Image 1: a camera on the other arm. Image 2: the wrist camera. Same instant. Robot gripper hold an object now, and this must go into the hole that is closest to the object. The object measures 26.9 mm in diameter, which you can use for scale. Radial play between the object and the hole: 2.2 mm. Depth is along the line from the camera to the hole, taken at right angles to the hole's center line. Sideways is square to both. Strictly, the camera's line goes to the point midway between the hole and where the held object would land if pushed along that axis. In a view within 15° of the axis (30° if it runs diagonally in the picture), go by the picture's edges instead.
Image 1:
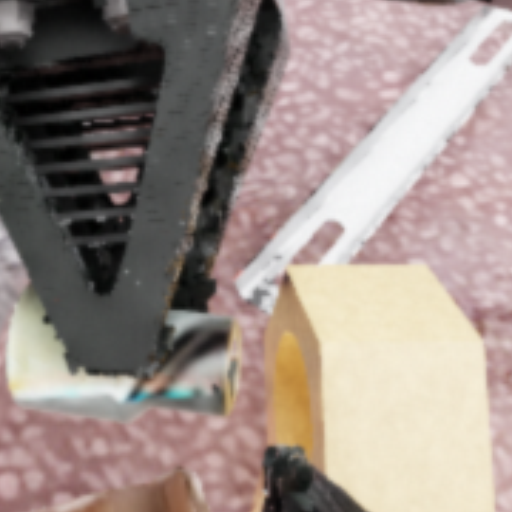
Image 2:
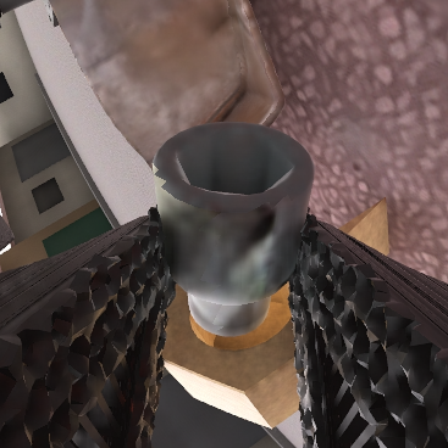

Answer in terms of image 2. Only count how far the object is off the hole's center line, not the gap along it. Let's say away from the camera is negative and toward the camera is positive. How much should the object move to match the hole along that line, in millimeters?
-8 mm
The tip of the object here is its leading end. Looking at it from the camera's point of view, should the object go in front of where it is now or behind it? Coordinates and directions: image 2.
behind
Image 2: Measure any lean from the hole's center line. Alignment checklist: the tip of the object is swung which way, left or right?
left
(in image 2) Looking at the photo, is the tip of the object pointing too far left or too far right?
It's pointing too far left.
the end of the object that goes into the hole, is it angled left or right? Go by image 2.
left
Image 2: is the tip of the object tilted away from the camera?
yes
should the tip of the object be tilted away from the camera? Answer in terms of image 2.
no
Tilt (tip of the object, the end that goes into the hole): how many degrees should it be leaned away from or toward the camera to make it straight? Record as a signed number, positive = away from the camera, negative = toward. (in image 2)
-12.4°
